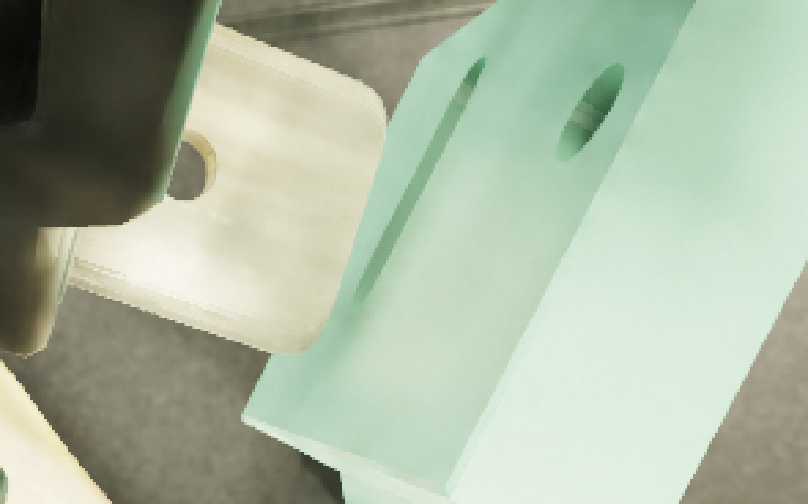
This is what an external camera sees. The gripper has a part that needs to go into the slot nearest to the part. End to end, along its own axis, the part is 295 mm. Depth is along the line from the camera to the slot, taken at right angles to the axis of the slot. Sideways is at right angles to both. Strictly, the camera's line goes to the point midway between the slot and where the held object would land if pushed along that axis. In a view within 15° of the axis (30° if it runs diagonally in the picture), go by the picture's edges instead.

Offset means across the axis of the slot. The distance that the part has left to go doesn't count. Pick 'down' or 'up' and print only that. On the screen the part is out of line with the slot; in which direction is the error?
down
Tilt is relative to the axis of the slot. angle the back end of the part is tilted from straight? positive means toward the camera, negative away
+7°
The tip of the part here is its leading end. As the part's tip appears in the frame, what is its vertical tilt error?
Tip tilted up
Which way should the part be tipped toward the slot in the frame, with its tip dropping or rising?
dropping
